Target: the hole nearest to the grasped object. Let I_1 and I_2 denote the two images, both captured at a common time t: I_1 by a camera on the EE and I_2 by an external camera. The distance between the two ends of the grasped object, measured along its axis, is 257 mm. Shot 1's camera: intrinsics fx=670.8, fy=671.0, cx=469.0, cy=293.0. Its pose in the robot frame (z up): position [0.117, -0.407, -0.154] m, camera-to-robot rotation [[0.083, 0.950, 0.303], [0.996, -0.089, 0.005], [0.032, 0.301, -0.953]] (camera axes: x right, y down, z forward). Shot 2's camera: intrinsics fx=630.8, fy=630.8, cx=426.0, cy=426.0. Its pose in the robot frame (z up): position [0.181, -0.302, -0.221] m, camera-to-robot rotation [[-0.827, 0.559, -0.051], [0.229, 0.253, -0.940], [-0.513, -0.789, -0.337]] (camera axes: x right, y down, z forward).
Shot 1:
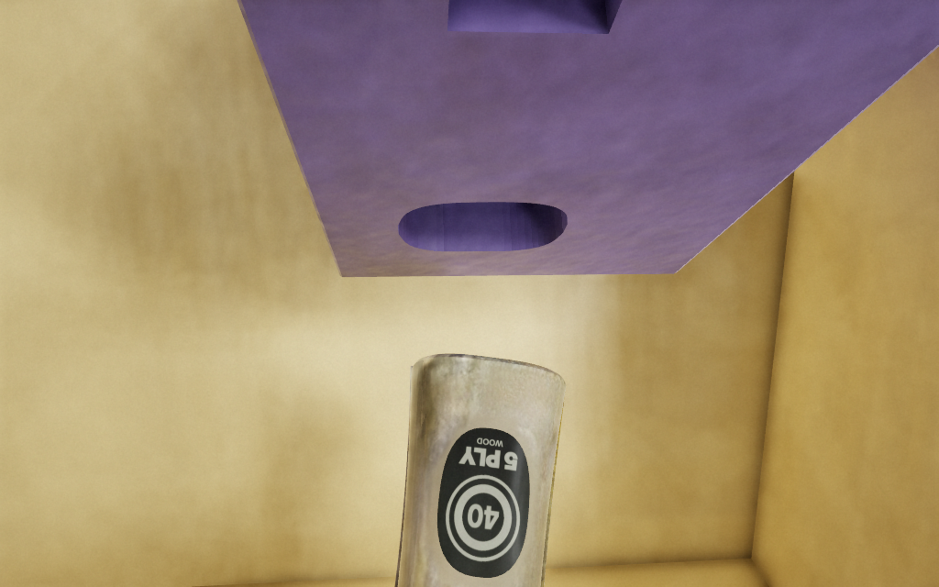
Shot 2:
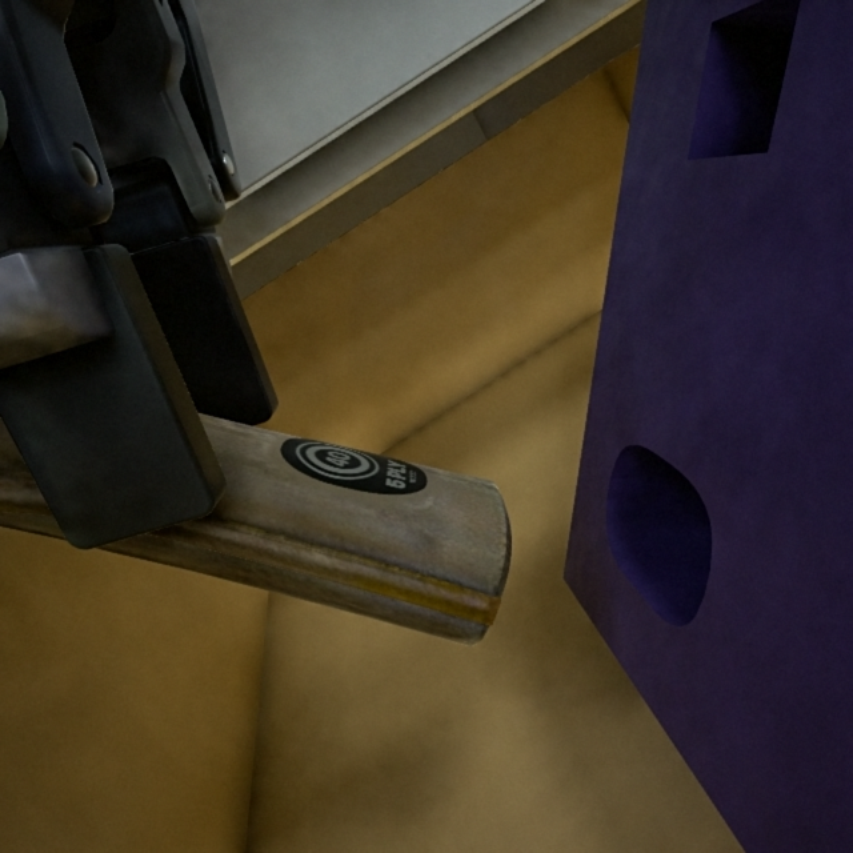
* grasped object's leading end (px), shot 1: (487, 376)
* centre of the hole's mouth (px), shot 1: (482, 229)
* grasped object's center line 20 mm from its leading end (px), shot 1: (476, 468)
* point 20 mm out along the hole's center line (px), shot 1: (486, 316)
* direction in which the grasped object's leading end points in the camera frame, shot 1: [0.12, -0.85, 0.50]
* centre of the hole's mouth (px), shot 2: (651, 529)
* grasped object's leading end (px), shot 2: (488, 559)
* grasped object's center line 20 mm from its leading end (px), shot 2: (385, 532)
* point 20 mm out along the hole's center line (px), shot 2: (553, 533)
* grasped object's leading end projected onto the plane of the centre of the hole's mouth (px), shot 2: (647, 552)
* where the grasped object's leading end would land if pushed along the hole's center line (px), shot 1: (481, 237)

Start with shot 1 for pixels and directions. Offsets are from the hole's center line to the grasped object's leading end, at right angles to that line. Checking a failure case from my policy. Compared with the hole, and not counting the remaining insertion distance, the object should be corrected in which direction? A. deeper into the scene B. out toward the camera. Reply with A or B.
B

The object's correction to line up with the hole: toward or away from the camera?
Toward

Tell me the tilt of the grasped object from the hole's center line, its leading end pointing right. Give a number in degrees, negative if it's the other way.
8

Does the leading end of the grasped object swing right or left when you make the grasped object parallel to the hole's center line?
left

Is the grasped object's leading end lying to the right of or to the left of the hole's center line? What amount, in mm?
left, 0.2 mm

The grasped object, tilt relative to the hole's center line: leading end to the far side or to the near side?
far side

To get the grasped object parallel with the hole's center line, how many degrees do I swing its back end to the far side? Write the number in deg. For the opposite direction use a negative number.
14

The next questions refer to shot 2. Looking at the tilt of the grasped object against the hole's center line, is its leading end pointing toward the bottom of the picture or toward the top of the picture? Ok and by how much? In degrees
down, 17°

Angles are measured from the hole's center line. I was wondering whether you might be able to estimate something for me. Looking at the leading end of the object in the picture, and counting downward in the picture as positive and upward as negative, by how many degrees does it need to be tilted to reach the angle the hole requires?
-17°
